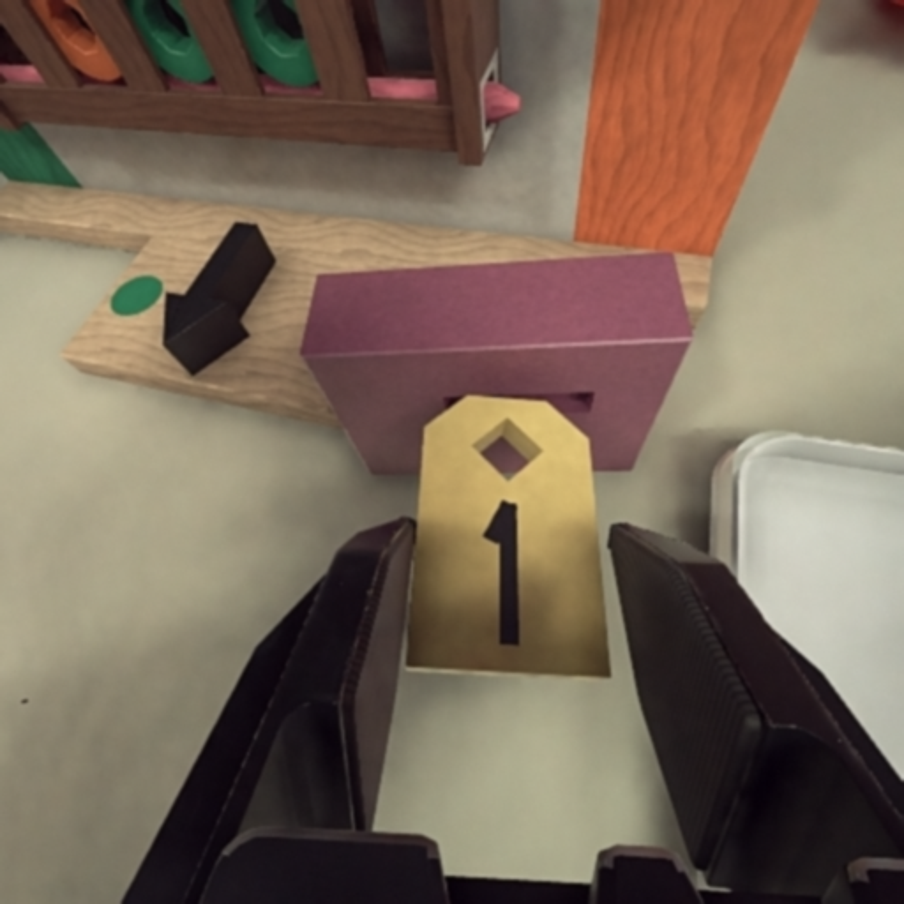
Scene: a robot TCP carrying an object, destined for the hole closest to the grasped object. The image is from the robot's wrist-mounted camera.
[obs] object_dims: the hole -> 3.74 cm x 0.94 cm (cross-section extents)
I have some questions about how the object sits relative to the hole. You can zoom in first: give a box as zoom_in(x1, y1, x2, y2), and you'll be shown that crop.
zoom_in(240, 340, 710, 810)
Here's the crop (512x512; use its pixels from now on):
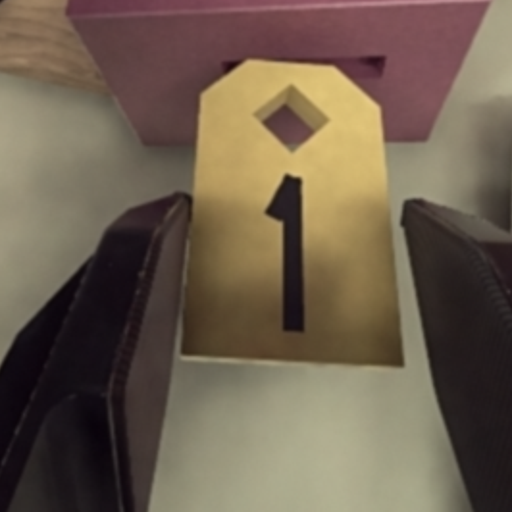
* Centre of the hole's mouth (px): (302, 70)
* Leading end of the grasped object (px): (288, 72)
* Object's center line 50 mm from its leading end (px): (289, 319)
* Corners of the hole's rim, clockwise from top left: (221, 61), (386, 55), (381, 78), (226, 82)
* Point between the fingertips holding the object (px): (289, 219)
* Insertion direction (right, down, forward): [0.04, -0.88, 0.46]
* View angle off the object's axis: 57°
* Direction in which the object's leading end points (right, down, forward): [0.04, -0.88, 0.47]
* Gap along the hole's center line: 7 mm
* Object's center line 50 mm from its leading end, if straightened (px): (291, 319)
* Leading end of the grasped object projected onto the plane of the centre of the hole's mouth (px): (287, 43)
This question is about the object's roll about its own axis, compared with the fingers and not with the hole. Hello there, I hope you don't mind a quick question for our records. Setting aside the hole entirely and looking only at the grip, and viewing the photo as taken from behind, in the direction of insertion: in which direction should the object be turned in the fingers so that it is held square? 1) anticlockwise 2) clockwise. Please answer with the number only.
1
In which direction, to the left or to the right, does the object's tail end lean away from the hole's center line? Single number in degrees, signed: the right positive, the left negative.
0
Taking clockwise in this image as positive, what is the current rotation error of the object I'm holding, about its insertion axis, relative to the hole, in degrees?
+11°
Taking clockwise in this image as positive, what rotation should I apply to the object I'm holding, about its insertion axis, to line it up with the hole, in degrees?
-11°
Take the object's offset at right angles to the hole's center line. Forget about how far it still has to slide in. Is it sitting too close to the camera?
Yes
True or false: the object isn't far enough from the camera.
True
